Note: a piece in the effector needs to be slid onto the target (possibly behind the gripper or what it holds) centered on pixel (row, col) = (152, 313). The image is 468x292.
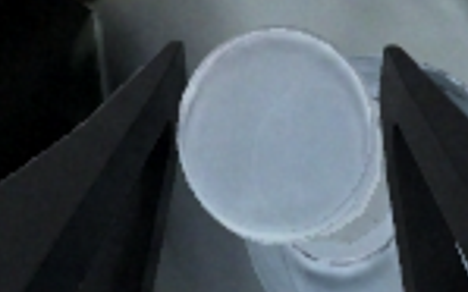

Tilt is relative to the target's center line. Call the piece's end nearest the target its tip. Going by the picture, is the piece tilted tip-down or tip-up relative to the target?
tip-up
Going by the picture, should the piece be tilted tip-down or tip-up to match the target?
tip-down
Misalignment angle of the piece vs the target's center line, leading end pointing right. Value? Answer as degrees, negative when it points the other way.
-24.5
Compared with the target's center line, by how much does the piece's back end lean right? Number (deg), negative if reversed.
24.5
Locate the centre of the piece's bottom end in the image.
(280, 133)
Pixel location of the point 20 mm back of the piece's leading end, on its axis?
(283, 121)
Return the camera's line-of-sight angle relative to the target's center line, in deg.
24.0°
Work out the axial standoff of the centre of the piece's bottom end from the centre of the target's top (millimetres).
20.0 mm
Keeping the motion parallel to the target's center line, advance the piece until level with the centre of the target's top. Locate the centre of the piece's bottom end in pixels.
(311, 153)
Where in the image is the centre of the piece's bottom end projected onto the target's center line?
(282, 132)
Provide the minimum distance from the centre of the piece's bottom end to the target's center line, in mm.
0.5 mm
